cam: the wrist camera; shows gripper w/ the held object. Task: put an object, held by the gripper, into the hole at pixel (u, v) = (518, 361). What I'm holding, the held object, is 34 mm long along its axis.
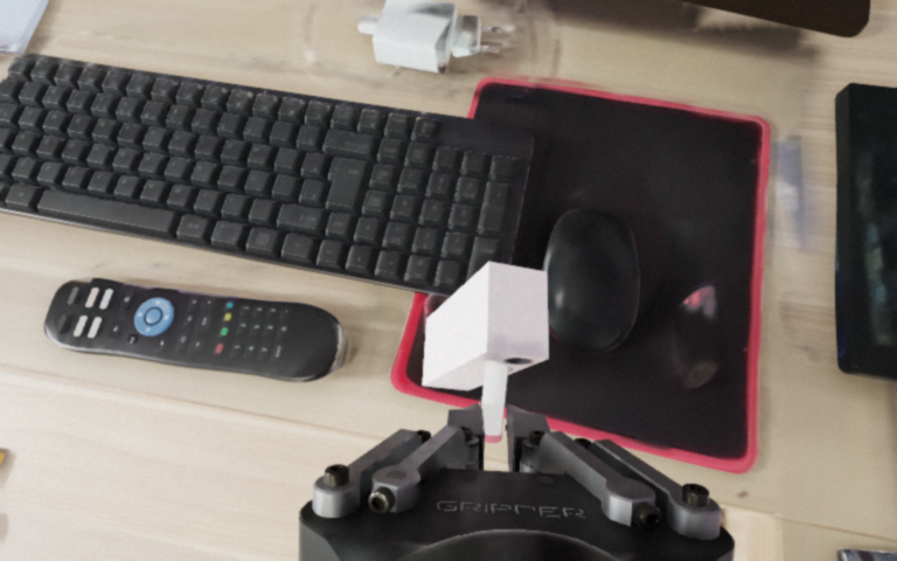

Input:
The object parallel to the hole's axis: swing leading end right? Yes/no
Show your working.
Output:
Leading end at (497, 361)
30 mm back along its center line: (490, 432)
If it were straight, that would be at (496, 433)
The difference has a component of 6.7 px left
At about 2.4 px/mm, that's 6.7 / 2.4 = 2.8 mm
Its back end leans asin(2.8 / 30) = 5° that way, so its leading end points right
Answer: No

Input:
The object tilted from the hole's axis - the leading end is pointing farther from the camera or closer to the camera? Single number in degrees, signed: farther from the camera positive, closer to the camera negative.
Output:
-15

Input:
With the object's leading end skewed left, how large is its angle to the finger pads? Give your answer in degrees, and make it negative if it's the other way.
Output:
-4

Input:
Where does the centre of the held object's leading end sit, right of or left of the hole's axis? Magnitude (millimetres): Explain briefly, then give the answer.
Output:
Leading end at (497, 361), hole at (518, 361)
Gap along the axis ≈ 1.9 mm
Pushed straight in, it lands at (497, 357)
Its miss has a component of 21.0 px left
Scale that way ≈ 2.3 px/mm
Offset = 21.0 / 2.3 = 9.1 mm
Answer: 9.1 mm left
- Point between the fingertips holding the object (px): (492, 406)
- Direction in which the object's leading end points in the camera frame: [0.11, -0.99, 0.10]
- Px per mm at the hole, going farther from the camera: 0.5
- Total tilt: 16°
